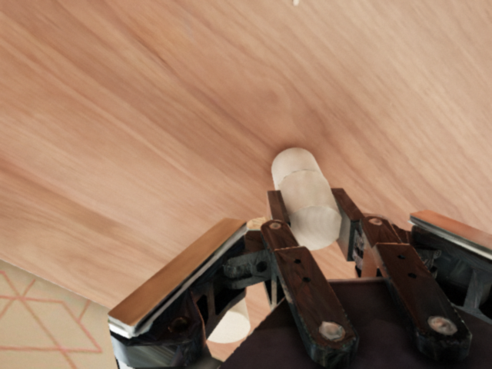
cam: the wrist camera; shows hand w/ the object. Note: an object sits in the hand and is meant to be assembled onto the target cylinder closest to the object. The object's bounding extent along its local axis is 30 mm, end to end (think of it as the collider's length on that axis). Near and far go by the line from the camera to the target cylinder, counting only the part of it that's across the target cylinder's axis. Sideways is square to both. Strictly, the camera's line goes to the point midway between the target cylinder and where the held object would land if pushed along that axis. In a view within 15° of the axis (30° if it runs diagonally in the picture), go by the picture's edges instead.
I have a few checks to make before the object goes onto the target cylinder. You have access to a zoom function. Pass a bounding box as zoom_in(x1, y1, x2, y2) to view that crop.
zoom_in(240, 170, 340, 270)
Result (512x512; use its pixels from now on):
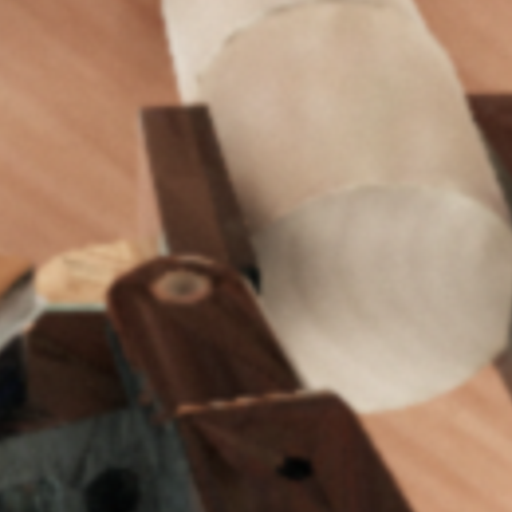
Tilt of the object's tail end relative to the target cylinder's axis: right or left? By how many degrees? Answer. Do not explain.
2 degrees left
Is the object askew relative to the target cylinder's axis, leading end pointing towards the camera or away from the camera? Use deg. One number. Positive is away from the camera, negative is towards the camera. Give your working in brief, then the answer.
If it were straight, the object would be seen about 34° from end-on
It's seen about 37° from end-on
Its tail end leans 37 - 34 = 3° away from the camera, so its leading end points towards the camera
So: -3
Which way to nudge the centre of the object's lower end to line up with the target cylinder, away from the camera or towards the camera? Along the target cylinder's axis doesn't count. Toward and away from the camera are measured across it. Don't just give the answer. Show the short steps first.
Leading end at (323, 113), target cylinder at (318, 112)
Gap along the axis ≈ 4.3 mm
Pushed straight on, it lands at (316, 92)
Its miss has a component of 19.7 px towards the camera
Scale that way ≈ 7.61 px/mm
Offset = 19.7 / 7.61 = 2.6 mm
So: away
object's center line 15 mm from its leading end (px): (348, 200)
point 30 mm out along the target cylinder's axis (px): (377, 280)
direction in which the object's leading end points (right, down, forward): [-0.02, -0.56, 0.83]
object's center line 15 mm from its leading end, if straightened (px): (351, 193)
